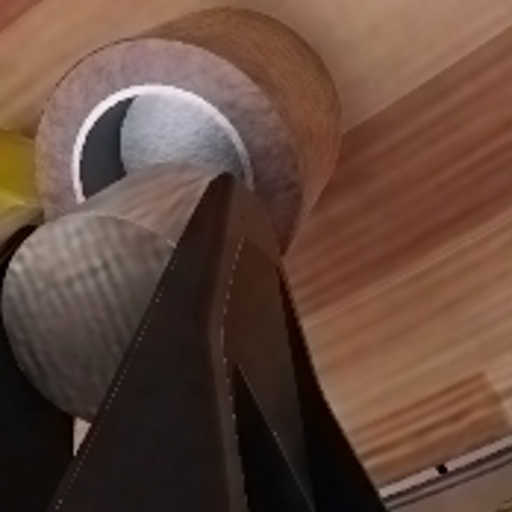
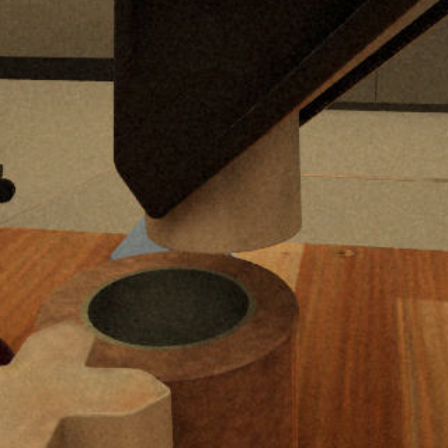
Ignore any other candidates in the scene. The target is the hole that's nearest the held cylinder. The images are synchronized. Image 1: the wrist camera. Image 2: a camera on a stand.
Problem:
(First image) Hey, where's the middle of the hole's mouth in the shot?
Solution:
x=159, y=180
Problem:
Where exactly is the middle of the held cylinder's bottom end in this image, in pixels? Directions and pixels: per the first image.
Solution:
x=180, y=252
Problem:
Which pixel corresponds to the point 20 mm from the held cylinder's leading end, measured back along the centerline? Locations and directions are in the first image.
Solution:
x=133, y=298
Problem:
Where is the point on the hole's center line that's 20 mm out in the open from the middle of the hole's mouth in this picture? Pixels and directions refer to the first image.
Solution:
x=110, y=221
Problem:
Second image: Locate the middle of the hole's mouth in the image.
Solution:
x=168, y=303
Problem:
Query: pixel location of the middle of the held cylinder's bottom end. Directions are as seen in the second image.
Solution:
x=224, y=228
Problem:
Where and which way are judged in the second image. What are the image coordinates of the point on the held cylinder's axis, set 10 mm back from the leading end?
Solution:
x=221, y=175
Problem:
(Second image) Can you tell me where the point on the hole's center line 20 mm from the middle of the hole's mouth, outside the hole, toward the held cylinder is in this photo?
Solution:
x=164, y=202
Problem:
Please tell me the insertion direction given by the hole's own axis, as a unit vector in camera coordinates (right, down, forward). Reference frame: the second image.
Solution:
[0.01, 0.95, 0.30]
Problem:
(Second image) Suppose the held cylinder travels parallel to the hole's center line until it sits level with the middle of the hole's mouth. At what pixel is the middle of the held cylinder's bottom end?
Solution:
x=225, y=298
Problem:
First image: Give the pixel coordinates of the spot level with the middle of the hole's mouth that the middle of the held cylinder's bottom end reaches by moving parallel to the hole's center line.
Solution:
x=209, y=220
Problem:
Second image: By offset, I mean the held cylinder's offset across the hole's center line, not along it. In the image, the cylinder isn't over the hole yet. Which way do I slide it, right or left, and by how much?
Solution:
Left, 11 mm
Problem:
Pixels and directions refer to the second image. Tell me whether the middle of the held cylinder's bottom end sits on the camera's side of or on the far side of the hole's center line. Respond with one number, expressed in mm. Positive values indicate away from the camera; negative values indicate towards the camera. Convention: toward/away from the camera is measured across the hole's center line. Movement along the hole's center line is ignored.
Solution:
1
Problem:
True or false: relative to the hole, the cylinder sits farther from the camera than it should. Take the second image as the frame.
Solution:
True
